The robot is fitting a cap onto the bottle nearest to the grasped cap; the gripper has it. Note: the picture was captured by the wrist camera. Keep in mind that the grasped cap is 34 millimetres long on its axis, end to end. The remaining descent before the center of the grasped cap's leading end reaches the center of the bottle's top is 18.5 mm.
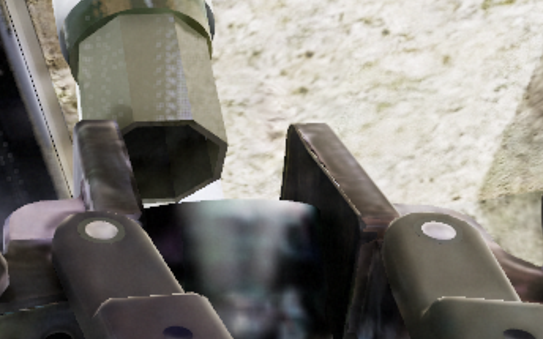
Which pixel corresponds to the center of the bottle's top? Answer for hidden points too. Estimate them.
(156, 164)
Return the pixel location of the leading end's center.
(218, 217)
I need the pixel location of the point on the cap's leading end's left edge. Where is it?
(119, 221)
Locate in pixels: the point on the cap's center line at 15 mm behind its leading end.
(224, 314)
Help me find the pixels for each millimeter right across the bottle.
5.7
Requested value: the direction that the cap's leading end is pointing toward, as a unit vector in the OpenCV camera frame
[-0.01, -0.96, 0.27]
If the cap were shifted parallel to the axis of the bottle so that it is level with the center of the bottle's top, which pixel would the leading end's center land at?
(200, 126)
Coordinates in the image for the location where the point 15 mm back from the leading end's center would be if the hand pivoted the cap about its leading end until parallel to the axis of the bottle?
(235, 302)
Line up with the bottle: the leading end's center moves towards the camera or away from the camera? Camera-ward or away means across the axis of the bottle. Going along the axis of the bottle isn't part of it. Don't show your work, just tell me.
away
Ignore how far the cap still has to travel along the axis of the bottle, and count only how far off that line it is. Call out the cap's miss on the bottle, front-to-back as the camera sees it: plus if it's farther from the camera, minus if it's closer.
-8.5 mm
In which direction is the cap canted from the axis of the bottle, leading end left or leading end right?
right
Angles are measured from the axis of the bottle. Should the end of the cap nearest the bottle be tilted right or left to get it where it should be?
left
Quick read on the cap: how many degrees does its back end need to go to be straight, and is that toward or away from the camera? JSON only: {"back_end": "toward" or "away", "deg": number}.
{"back_end": "toward", "deg": 23}
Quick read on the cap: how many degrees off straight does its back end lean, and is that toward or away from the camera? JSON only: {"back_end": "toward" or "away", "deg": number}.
{"back_end": "away", "deg": 23}
